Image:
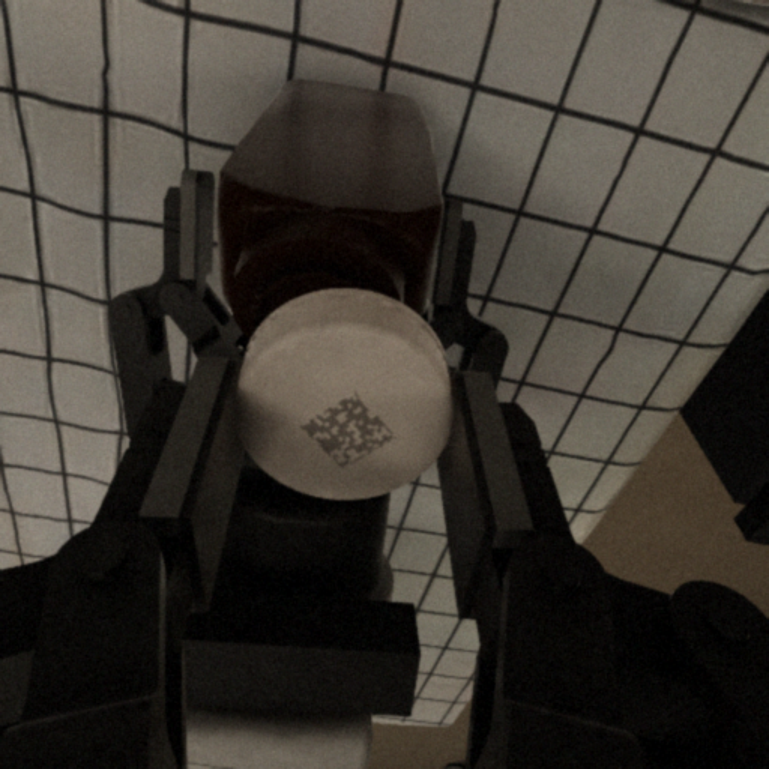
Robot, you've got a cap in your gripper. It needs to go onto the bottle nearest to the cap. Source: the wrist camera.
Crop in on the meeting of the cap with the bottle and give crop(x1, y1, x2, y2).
crop(200, 30, 660, 490)
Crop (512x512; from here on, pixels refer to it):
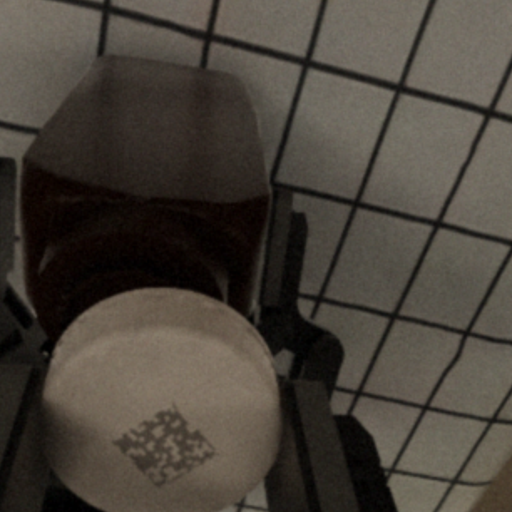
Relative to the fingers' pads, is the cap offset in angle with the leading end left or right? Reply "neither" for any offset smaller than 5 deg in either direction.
neither
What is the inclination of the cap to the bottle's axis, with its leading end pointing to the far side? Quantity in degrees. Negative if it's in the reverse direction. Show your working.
Leading end at [163, 391]
10 mm back along its center line: [161, 426]
If it were straight, that would be at [160, 430]
The difference has a component of 3.2 px to the near side
At about 4.85 px/mm, that's 3.2 / 4.85 = 0.7 mm
Its tail end leans asin(0.7 / 10) = 4° that way, so its leading end points to the far side
Answer: +4
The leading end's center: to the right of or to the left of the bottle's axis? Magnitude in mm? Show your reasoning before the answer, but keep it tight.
Leading end at [163, 391], bottle at [129, 338]
Gap along the axis ≈ 31.7 mm
Pushed straight on, it lands at [170, 299]
Its miss has a component of 35.4 px right
Scale that way ≈ 4.75 px/mm
Offset = 35.4 / 4.75 = 7.5 mm
Answer: Right, 7.5 mm
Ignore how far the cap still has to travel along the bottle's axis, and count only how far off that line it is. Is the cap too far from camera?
No
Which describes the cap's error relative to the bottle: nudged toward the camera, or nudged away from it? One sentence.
It's nudged toward the camera.
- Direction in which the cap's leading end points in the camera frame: [-0.02, -0.55, 0.83]
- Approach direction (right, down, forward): [0.00, -0.61, 0.79]
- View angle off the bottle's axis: 33 deg
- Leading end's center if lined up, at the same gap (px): [114, 435]
